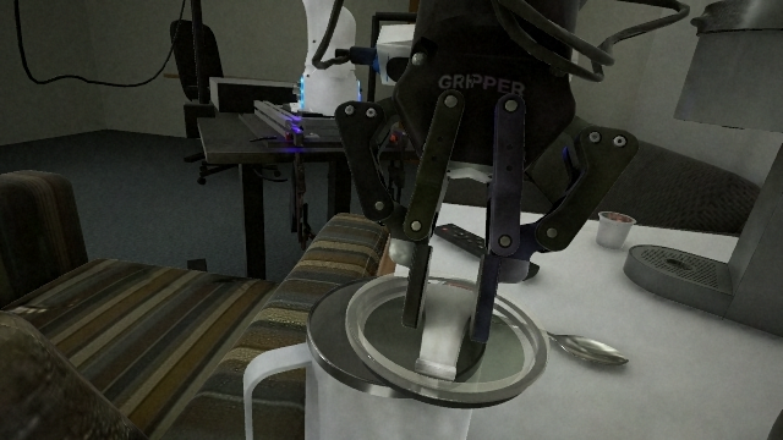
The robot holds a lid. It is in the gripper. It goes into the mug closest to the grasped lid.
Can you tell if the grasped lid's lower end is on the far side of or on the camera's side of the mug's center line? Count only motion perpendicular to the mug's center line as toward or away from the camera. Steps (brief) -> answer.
Bottom at [442, 336], mug at [397, 319]
Gap along the axis ≈ 2.6 mm
Pushed straight in, it lands at [441, 341]
Its miss has a component of 13.9 px towards the camera
Scale that way ≈ 1.27 px/mm
Offset = 13.9 / 1.27 = 10.9 mm
So: Camera's side
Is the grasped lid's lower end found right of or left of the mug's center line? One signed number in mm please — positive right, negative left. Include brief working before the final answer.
Bottom at [442, 336], mug at [397, 319]
Gap along the axis ≈ 2.6 mm
Pushed straight in, it lands at [441, 341]
Its miss has a component of 46.7 px right
Scale that way ≈ 2.09 px/mm
Offset = 46.7 / 2.09 = 22.3 mm
So: 22.3
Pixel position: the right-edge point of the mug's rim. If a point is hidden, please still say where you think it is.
[484, 333]
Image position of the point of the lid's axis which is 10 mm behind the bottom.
[445, 318]
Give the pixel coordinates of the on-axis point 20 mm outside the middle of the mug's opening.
[401, 284]
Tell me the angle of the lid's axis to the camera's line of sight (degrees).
54°
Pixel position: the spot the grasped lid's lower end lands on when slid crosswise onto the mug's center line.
[397, 315]
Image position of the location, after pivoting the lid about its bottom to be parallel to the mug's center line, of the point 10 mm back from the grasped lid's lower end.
[445, 318]
